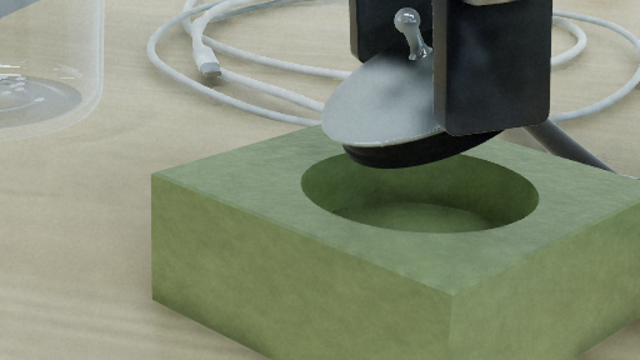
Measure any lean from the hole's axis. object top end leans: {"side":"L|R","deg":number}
{"side":"L","deg":23.8}
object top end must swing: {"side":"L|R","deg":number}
{"side":"R","deg":23.8}
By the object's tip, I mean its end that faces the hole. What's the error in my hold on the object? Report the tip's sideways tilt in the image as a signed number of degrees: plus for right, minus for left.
23.8°
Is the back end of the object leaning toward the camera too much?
Yes
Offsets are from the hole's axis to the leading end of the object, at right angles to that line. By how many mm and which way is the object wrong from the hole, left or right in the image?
3.9 mm right
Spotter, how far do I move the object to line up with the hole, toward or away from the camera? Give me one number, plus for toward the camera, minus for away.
-11.7 mm
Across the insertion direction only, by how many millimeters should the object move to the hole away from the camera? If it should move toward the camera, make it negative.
+11.7 mm
